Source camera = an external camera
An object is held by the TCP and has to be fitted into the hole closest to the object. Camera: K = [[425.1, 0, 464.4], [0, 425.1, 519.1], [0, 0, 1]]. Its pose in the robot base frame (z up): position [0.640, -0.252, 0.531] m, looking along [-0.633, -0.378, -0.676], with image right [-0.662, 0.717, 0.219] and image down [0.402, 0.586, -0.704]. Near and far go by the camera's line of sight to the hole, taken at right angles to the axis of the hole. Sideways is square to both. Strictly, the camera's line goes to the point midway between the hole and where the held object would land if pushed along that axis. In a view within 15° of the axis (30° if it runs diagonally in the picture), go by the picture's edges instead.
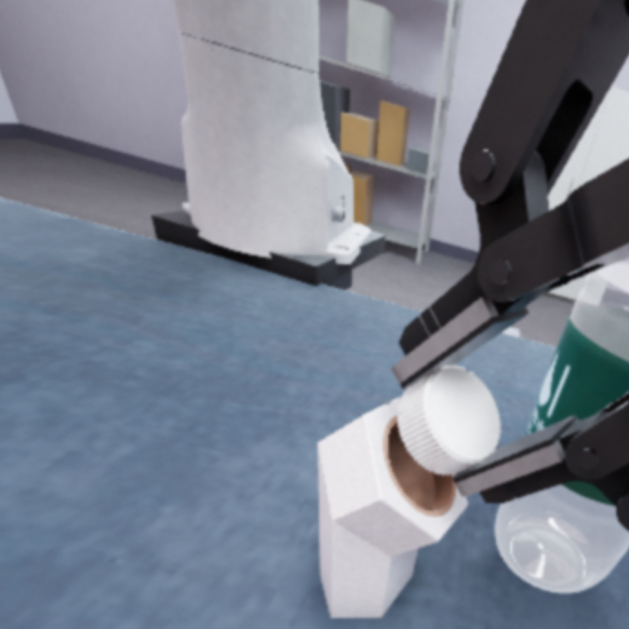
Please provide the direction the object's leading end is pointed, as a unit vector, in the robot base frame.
[0.02, -0.66, -0.75]
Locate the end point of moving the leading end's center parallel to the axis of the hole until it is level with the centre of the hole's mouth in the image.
x=411, y=441
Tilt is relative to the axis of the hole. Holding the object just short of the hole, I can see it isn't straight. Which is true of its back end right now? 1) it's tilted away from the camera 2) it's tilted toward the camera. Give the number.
2
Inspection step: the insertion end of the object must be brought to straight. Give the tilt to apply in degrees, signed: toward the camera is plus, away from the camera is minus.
16.4°
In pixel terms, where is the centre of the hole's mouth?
x=422, y=465
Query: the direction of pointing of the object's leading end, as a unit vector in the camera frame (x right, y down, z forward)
[-0.65, 0.15, 0.74]
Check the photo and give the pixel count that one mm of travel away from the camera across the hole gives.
1.7
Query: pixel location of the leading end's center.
x=438, y=428
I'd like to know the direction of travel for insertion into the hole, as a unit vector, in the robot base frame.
[0.30, -0.61, -0.73]
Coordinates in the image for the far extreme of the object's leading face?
x=468, y=414
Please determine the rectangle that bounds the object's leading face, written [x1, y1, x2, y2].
[397, 381, 473, 475]
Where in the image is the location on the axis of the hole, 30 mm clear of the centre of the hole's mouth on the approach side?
x=496, y=431
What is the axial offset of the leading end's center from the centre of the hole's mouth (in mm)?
11.8 mm
